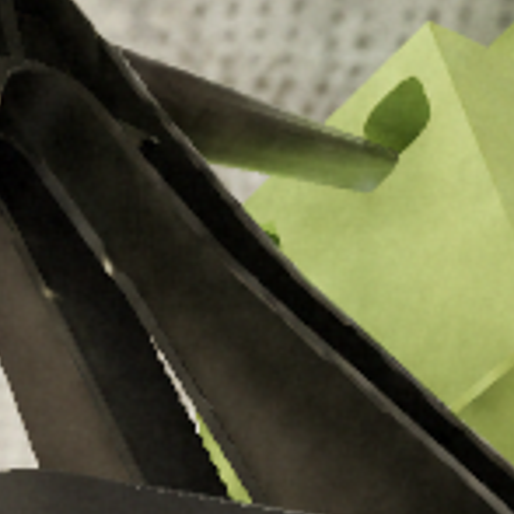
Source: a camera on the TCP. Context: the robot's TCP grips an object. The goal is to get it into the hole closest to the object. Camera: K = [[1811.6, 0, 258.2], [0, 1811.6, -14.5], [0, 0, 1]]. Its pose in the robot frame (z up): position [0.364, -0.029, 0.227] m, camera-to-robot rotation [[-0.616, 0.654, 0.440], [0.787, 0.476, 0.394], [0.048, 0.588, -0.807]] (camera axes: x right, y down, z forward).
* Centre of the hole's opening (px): [396, 121]
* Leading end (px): [381, 172]
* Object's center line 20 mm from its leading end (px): [208, 123]
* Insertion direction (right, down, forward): [0.76, 0.34, 0.56]
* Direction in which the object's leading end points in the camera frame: [0.79, 0.27, 0.55]
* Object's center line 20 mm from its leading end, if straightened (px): [215, 107]
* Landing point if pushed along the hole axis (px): [400, 179]
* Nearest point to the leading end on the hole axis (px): [377, 113]

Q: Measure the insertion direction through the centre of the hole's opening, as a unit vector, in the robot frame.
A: [0.00, 0.98, -0.21]

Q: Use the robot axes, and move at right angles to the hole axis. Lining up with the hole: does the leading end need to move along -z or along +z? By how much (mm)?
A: -z, 6 mm

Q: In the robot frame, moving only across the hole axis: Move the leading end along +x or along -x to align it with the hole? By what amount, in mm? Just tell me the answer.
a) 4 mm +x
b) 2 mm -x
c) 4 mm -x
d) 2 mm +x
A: b

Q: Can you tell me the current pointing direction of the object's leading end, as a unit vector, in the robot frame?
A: [-0.07, 0.97, -0.25]

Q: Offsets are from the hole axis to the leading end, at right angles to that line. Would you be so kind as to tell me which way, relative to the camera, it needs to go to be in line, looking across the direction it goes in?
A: Away from the camera

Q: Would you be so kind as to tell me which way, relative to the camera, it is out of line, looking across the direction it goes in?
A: Toward the camera

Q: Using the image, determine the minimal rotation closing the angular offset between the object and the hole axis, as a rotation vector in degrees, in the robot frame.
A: [2, -1, -4]

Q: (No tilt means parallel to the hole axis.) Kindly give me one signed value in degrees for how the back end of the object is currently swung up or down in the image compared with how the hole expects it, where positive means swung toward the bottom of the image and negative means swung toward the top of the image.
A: +4.3°

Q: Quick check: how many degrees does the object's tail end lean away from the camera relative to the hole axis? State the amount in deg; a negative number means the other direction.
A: +0.5
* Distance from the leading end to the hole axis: 6 mm
